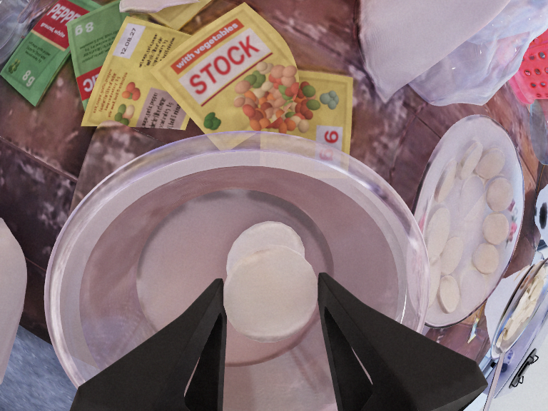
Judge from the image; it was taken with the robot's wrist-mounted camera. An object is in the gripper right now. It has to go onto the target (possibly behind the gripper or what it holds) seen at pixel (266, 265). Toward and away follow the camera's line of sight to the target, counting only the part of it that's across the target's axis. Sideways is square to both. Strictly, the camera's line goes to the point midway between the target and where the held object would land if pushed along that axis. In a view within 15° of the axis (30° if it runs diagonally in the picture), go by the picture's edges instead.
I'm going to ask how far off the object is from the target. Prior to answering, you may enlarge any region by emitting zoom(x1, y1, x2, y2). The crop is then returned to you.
zoom(160, 170, 380, 390)
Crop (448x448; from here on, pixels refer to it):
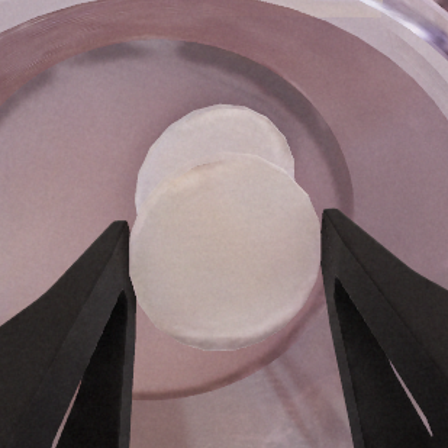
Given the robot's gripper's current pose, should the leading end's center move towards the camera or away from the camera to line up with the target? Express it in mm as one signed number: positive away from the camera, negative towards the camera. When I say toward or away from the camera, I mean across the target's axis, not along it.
+5.2
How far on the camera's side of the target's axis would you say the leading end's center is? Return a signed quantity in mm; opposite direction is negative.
+5.2
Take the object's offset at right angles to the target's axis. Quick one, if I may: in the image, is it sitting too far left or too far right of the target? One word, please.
left
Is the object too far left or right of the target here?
left
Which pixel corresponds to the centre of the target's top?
(217, 195)
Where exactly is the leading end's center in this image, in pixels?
(226, 254)
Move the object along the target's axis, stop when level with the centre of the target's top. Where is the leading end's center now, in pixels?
(196, 186)
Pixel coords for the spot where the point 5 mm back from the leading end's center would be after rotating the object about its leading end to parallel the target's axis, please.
(231, 265)
